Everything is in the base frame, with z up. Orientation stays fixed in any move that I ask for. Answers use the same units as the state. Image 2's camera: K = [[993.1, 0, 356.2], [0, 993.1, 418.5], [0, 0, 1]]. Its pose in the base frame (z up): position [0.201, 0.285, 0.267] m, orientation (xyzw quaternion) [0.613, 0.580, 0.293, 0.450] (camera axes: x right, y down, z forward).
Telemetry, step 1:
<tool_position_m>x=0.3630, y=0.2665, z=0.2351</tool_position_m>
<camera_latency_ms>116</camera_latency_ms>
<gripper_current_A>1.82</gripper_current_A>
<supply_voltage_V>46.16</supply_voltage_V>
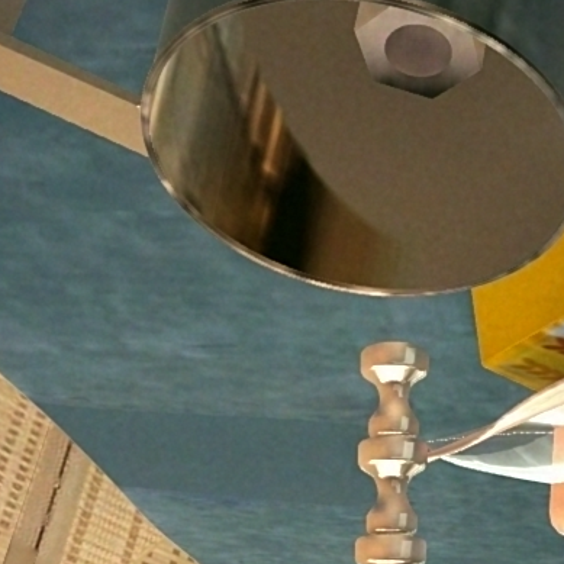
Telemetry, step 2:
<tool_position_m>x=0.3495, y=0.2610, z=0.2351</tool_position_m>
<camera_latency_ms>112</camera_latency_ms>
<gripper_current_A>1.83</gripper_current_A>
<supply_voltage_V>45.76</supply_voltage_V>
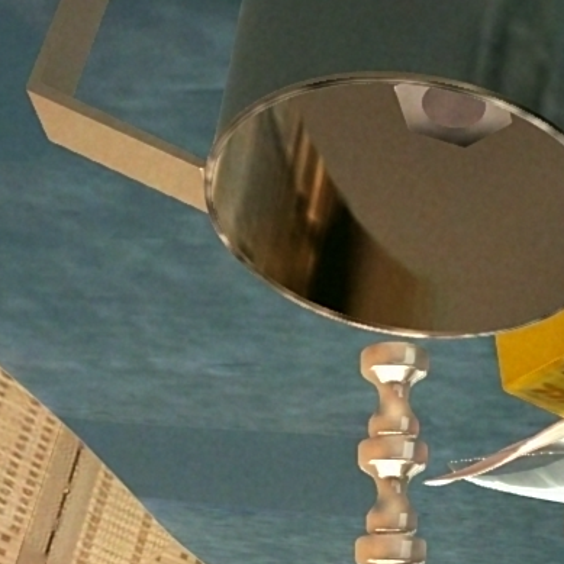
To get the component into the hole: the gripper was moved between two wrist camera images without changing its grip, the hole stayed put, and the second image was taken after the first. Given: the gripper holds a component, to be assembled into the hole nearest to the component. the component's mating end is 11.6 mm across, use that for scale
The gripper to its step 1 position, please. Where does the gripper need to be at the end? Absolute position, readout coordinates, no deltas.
x=0.3630, y=0.2665, z=0.2351

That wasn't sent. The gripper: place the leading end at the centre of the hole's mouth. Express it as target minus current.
x=-0.0003, y=0.0034, z=-0.0552

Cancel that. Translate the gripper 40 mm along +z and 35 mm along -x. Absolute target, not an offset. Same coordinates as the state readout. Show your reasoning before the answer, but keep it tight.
Now at x=0.3495, y=0.2610, z=0.2351
Move by x=-0.0350, y=0.0000, z=0.0400
x: 0.3495 - 0.0350 = 0.3145
y: 0.2610 + 0.0000 = 0.2610
z: 0.2351 + 0.0400 = 0.2751
Answer: x=0.3145, y=0.2610, z=0.2751
